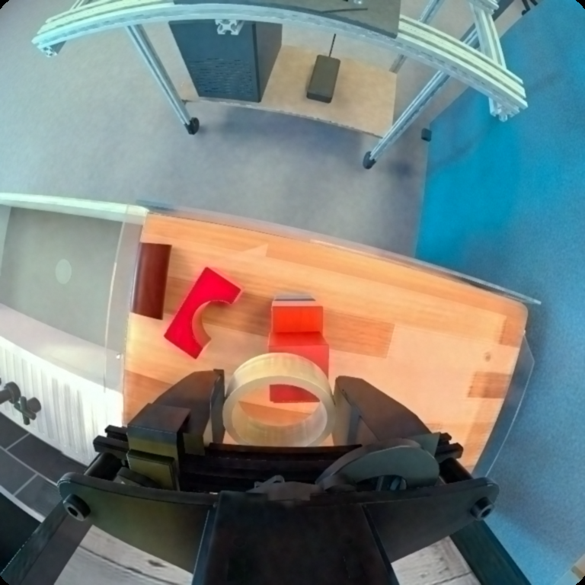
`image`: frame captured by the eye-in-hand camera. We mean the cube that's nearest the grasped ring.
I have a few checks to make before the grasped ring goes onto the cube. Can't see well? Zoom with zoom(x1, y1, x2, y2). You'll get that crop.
zoom(180, 330, 350, 500)
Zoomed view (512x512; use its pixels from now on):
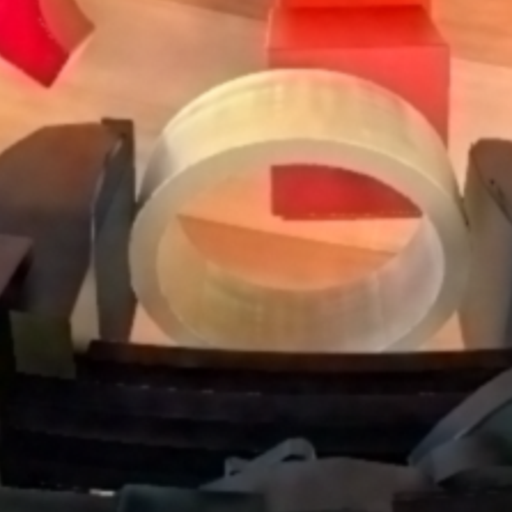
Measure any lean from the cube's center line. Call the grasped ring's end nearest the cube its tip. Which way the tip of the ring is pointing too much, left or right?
It points too much to the right.
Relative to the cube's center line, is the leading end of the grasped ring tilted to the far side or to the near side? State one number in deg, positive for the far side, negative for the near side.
-13.6
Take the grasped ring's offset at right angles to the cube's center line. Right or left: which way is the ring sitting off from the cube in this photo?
left
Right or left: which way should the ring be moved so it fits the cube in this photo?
right
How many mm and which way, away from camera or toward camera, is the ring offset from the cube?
1 mm toward the camera.
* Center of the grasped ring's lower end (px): (299, 200)
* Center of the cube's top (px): (359, 135)
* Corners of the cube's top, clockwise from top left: (264, 48), (452, 44), (448, 213), (270, 219)
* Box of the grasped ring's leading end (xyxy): [145, 67, 453, 307]
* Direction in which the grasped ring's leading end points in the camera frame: [-0.05, -0.30, 0.95]
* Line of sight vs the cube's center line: 20.8°
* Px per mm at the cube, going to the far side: 5.8
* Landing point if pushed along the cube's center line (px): (297, 136)
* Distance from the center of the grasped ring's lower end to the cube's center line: 10 mm
